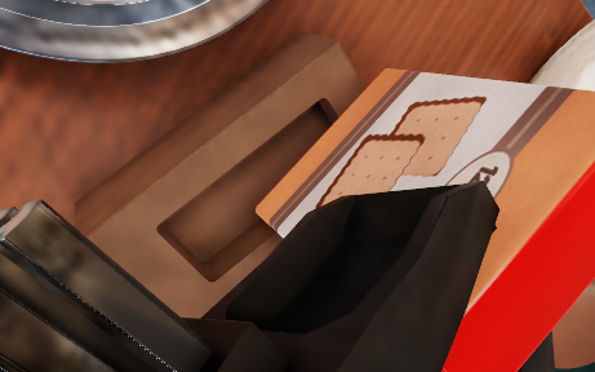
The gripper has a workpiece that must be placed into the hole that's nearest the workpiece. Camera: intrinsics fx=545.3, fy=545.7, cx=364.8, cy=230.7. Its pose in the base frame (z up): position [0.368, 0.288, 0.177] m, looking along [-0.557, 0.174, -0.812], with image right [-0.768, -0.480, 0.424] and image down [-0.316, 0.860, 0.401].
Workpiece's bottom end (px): [340, 160]
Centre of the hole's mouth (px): [266, 192]
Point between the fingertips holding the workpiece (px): [451, 265]
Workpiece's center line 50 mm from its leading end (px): [463, 215]
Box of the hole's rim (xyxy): [153, 95, 366, 284]
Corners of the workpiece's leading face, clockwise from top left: [383, 65], [421, 116], [299, 251], [251, 208]
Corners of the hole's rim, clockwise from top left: [153, 228], [325, 95], [366, 160], [211, 284]
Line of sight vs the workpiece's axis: 27.8 deg
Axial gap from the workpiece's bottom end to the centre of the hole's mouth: 4.2 mm
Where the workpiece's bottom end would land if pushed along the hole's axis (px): [334, 155]
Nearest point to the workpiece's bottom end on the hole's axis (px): [271, 198]
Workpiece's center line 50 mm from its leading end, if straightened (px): [450, 243]

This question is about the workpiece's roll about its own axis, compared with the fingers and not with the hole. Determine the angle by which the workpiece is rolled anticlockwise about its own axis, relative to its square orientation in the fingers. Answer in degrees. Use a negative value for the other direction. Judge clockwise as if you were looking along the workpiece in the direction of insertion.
6.1

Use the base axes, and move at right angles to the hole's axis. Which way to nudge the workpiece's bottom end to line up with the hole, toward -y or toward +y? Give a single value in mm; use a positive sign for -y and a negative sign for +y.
-15.9

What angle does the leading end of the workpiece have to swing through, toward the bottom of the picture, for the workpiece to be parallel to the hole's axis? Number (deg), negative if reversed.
-5.6

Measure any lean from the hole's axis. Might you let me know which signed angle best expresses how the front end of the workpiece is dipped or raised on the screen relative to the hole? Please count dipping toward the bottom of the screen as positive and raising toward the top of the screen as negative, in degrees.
+5.6°

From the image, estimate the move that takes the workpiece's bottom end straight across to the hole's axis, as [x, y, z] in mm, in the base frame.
[11.9, 15.9, 0.0]

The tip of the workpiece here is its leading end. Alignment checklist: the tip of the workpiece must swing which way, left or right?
right

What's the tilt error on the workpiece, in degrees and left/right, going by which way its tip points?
2.7° left

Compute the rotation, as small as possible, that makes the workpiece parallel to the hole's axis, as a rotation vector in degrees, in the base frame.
[-6, -1, 0]

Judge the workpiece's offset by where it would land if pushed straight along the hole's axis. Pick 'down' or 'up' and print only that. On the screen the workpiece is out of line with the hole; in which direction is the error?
up

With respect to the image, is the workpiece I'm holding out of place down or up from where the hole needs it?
up

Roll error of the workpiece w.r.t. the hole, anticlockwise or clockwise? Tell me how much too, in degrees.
Anticlockwise, 7.2 deg

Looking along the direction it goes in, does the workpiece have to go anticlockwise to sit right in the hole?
No

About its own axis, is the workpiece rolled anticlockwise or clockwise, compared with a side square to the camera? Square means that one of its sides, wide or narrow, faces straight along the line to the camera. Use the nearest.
Clockwise

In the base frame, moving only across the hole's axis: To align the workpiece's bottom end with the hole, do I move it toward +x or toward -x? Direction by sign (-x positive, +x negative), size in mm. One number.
-11.9
